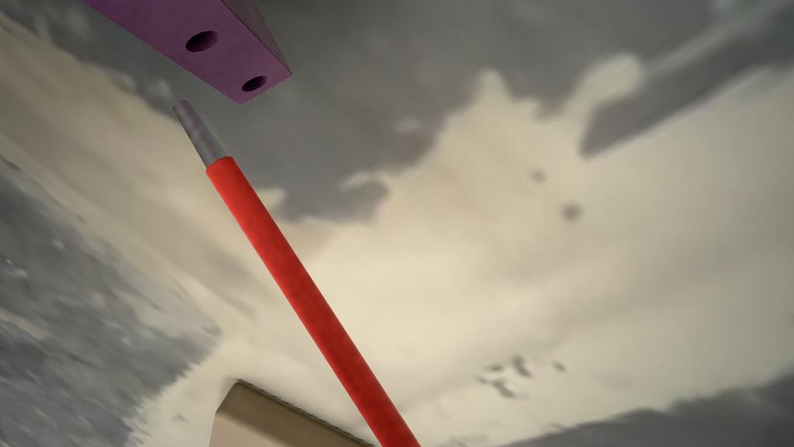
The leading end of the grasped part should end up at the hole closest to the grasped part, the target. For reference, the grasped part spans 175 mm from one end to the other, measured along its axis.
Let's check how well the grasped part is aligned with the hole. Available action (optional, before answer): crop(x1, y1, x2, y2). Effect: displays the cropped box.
crop(0, 0, 310, 310)
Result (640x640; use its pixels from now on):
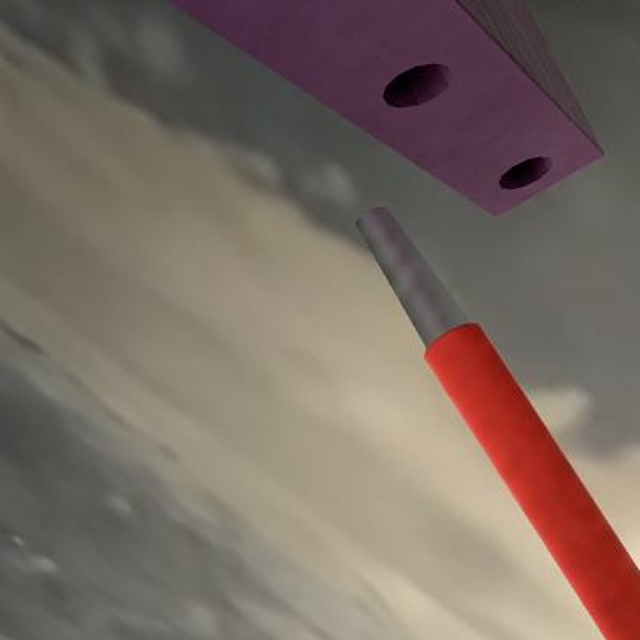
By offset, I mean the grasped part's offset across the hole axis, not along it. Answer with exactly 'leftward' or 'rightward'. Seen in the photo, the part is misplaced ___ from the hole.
leftward
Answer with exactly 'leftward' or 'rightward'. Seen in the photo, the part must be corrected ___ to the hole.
rightward
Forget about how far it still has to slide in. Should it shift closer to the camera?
No
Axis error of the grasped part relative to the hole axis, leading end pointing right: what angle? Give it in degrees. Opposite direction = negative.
-6
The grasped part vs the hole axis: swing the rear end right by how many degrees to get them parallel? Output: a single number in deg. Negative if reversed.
-6
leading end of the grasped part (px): (371, 216)
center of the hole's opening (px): (417, 86)
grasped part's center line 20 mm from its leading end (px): (485, 393)
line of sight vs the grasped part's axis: 65°
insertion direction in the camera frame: [-0.47, -0.88, 0.09]
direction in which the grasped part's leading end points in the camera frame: [-0.56, -0.83, 0.09]
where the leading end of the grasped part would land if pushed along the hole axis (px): (315, 106)
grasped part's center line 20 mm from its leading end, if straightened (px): (465, 404)
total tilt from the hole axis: 6°
